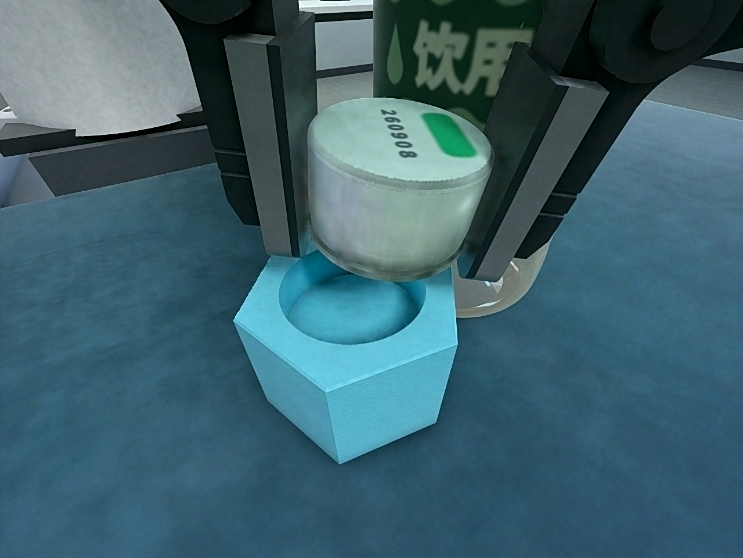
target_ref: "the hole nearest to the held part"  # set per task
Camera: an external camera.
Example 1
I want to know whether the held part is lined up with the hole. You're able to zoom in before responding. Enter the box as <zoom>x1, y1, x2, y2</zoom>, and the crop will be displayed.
<zoom>220, 90, 570, 440</zoom>
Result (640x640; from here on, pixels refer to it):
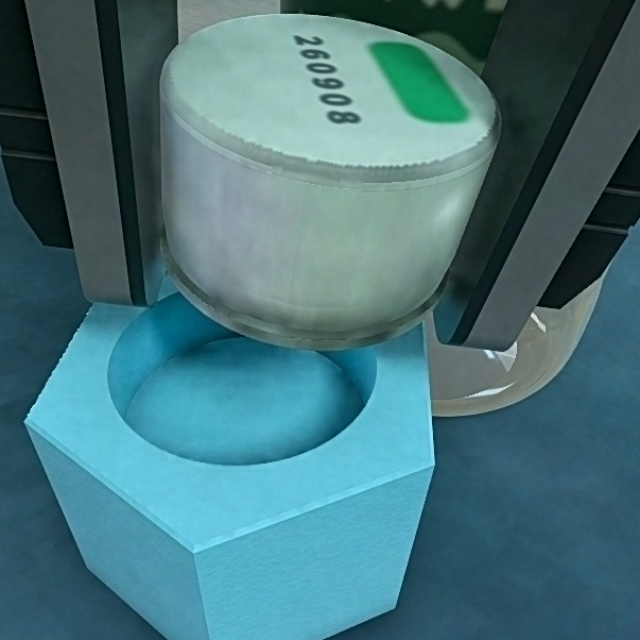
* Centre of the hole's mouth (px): [243, 356]
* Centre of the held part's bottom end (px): [305, 245]
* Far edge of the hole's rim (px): [246, 278]
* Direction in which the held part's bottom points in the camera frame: [-0.10, 0.67, 0.74]
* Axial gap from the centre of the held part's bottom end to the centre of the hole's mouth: 16.0 mm
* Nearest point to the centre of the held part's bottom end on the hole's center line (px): [237, 256]
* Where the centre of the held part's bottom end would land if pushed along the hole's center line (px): [302, 345]

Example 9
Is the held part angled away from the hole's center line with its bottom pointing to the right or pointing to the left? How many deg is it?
6 degrees left

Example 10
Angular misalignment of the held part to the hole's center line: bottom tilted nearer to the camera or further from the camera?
Further

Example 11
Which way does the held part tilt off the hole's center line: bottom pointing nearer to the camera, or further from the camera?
Further

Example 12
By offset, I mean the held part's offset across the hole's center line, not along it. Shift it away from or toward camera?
Toward
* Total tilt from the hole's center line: 9 degrees
